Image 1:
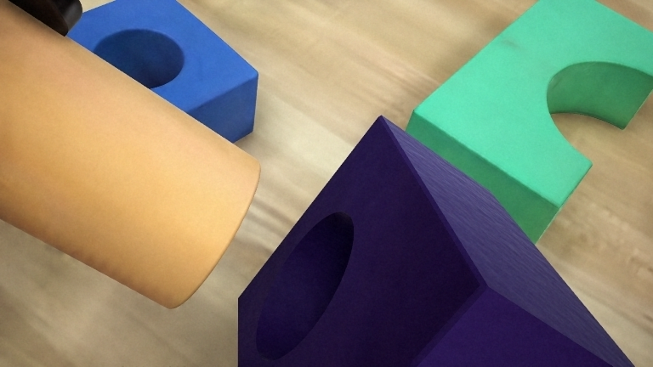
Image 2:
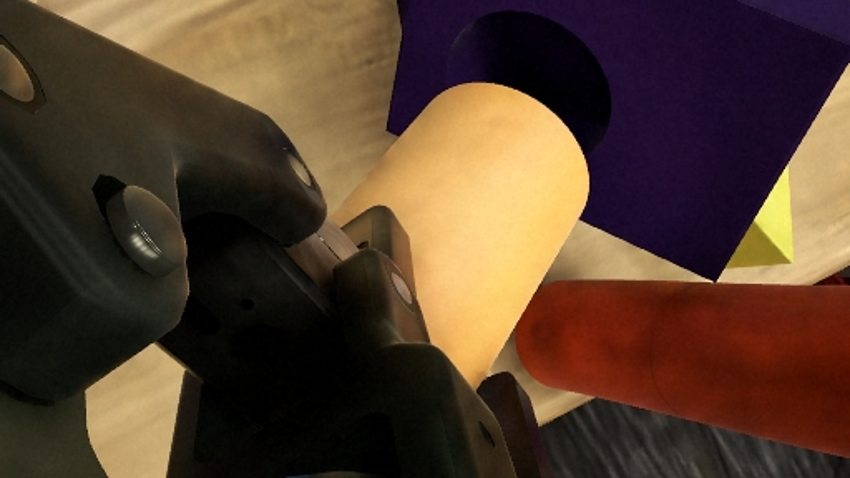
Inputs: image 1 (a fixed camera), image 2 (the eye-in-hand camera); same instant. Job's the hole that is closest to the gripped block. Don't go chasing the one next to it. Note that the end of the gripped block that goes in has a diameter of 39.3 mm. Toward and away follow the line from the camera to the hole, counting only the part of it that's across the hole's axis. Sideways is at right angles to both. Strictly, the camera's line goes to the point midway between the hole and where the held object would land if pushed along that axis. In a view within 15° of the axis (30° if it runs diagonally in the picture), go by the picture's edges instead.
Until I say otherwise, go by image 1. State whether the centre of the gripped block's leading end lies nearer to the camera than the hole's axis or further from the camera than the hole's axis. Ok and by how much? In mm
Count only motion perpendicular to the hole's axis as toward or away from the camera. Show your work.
Image 1: leading end at [214, 233], hole at [302, 283]
Image 2: leading end at [501, 163], hole at [525, 93]
Let g be the gap along the axis, d the offset away from image 1's camera, and s the offset downward in image 1
s ≈ 0.2 mm
In image 1 it looks 23.1 mm out along the axis: 0.93 g + 0.36 d = 23.1
In image 2 it looks 4.4 mm across the axis (right is positive): -0.77 d + 0.63 s = 4.4
Solving: g = 27.0 mm, d = -5.6 mm
Final answer: 5.6 mm nearer
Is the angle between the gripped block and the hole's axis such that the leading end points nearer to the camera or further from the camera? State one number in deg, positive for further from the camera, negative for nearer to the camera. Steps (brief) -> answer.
If it were straight, the gripped block would be seen about 77° from end-on
It's seen about 78° from end-on
Its rear end leans 78 - 77 = 1° further from the camera, so its leading end points nearer to the camera
Final answer: -1
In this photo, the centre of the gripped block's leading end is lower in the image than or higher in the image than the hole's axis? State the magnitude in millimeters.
0.2 mm lower
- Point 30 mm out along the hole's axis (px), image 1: [199, 223]
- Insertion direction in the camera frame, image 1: [0.80, 0.51, 0.32]
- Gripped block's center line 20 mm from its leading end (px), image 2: [459, 221]
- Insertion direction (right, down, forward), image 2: [0.44, -0.62, 0.65]
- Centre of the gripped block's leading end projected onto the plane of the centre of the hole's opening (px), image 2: [548, 95]
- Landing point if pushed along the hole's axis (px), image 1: [309, 288]
